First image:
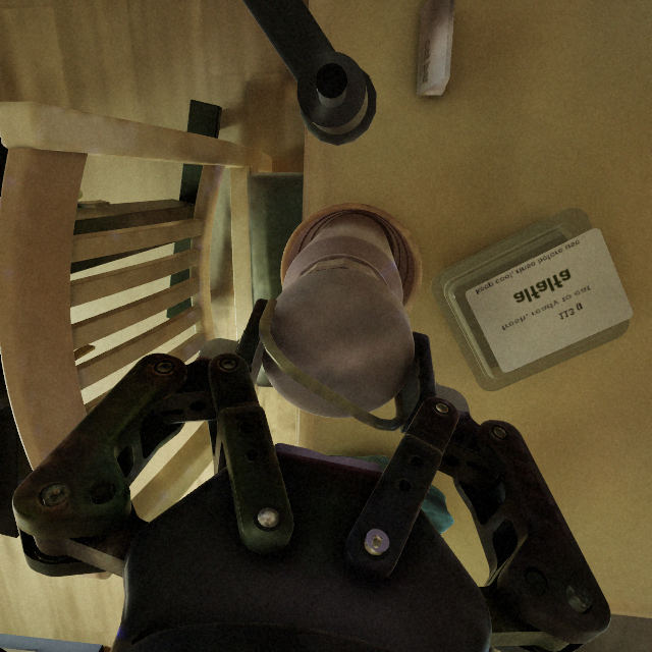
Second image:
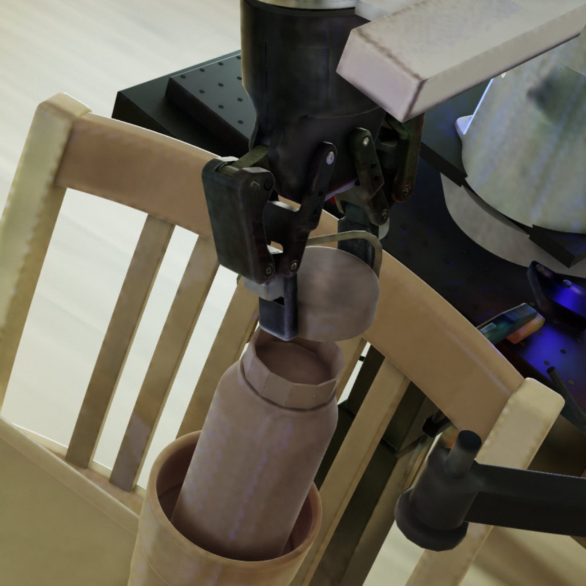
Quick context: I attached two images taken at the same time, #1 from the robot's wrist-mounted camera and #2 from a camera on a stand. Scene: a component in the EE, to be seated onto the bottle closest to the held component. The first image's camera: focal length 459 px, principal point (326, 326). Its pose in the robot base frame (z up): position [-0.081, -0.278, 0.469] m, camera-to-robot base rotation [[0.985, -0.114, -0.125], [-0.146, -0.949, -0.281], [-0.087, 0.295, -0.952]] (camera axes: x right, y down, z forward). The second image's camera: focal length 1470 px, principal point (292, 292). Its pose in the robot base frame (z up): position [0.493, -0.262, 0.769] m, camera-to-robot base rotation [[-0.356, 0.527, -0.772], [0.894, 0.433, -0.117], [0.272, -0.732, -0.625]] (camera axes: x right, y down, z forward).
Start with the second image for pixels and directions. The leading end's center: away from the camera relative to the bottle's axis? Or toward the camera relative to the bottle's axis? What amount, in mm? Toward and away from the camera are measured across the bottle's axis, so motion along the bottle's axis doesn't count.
Toward, 3 mm

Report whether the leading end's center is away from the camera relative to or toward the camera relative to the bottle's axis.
Toward

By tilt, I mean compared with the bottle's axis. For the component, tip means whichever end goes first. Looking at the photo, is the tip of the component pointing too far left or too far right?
It's pointing too far right.

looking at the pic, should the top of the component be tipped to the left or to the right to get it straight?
right
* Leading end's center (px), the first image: (338, 335)
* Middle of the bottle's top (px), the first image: (337, 316)
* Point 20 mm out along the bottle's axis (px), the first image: (334, 329)
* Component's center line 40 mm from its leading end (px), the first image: (334, 391)
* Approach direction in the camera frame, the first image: [0.09, -0.30, 0.95]
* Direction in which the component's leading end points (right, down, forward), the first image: [0.06, -0.45, 0.89]
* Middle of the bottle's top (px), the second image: (298, 351)
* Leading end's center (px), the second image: (319, 306)
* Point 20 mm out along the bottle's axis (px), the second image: (308, 324)
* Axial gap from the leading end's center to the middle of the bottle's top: 37 mm
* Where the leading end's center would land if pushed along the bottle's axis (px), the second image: (299, 356)
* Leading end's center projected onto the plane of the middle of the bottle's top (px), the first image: (342, 312)
